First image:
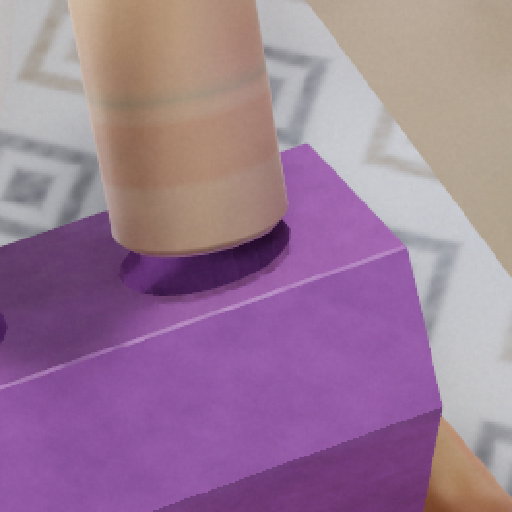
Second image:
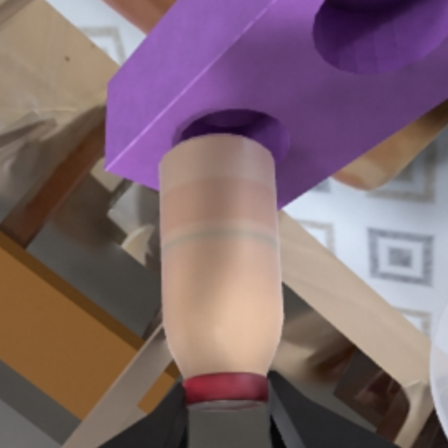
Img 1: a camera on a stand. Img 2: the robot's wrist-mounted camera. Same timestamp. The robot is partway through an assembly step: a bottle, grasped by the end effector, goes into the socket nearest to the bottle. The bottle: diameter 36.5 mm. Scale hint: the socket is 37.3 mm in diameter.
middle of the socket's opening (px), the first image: (204, 251)
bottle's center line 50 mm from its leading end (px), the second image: (222, 308)
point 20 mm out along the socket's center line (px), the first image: (181, 167)
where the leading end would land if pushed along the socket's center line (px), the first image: (212, 266)
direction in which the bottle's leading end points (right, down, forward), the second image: [-0.03, -0.98, 0.21]
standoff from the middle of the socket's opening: 8 mm
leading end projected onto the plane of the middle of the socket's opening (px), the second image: (215, 137)

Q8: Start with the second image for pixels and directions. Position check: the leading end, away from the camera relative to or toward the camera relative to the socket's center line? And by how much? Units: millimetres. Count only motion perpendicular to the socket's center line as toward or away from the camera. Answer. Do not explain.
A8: toward, 5 mm

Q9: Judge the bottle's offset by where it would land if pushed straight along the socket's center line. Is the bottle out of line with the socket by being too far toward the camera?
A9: Yes
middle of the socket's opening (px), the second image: (233, 147)
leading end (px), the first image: (202, 230)

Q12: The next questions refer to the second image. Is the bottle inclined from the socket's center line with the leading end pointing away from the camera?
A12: no
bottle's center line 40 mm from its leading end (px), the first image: (169, 42)
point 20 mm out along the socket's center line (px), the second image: (235, 198)
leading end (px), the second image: (215, 159)
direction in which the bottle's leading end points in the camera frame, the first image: [0.16, 0.92, 0.35]

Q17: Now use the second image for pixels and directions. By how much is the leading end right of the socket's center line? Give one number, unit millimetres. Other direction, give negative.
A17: -6

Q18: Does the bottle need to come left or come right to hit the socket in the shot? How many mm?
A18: Right, 6 mm

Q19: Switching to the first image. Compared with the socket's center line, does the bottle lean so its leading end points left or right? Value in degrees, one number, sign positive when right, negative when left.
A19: -5.2

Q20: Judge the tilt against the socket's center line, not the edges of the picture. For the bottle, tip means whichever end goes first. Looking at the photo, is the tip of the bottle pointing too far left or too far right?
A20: It's pointing too far left.
